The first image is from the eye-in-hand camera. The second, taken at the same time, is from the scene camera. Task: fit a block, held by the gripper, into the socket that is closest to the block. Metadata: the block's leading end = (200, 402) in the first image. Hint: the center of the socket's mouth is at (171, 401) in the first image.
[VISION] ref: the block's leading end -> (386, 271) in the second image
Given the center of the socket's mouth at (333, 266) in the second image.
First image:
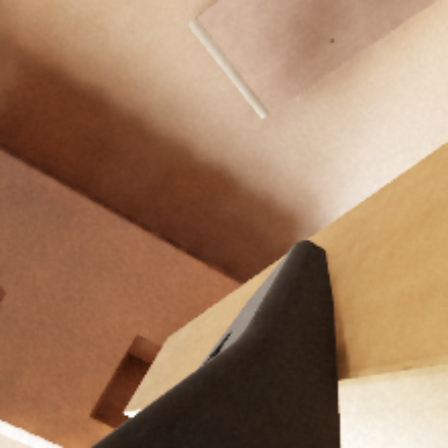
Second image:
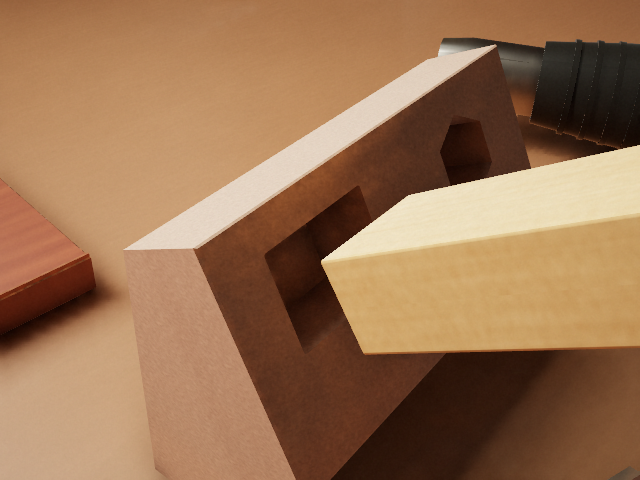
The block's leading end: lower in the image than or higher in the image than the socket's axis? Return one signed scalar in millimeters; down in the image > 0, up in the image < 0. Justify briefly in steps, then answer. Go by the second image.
Leading end at (386, 271), socket at (333, 266)
Gap along the axis ≈ 24.2 mm
Pushed straight in, it lands at (320, 271)
Its miss has a component of 4.5 px down in the image
Scale that way ≈ 3.54 px/mm
Offset = 4.5 / 3.54 = 1.3 mm
Answer: 1.3

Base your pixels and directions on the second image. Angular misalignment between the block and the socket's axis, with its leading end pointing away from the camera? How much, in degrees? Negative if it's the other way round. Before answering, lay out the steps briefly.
Leading end at (386, 271)
50 mm back along its center line: (554, 250)
If it were straight, that would be at (564, 272)
The difference has a component of 8.1 px towards the camera
At about 2.26 px/mm, that's 8.1 / 2.26 = 3.6 mm
Its rear end leans asin(3.6 / 50) = 4° that way, so its leading end points away from the camera
Answer: 4

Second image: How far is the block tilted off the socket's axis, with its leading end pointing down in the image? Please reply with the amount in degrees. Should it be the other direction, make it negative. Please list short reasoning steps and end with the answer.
Leading end at (386, 271)
50 mm back along its center line: (554, 250)
If it were straight, that would be at (564, 272)
The difference has a component of 22.4 px up in the image
At about 4.63 px/mm, that's 22.4 / 4.63 = 4.8 mm
Its rear end leans asin(4.8 / 50) = 6° that way, so its leading end points down in the image
Answer: 6

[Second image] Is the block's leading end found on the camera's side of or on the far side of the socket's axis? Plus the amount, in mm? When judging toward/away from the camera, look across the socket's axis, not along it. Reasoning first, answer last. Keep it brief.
The second image: leading end at (386, 271), socket at (333, 266)
The first image: leading end at (200, 402), socket at (171, 401)
Let g be the gap along the axis, d the offset away from the second image's camera, and s the offset downward in the second image
s ≈ 1.3 mm
In the second image it looks 13.9 mm out along the axis: 0.73 g + 0.69 d = 13.9
In the first image it looks 5.4 mm across the axis (down is positive): -1.0 d = 5.4
Solving: g = 24.1 mm, d = -5.4 mm
Answer: Camera's side, 5.4 mm
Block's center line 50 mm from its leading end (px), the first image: (243, 395)
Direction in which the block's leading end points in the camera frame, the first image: [-0.45, 0.22, 0.87]
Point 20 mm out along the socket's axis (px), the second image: (387, 266)
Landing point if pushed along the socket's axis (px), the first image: (183, 412)

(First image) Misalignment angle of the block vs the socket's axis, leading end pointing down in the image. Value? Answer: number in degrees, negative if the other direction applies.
-7

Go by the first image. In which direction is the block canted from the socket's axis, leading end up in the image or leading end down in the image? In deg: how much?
Up, 7°
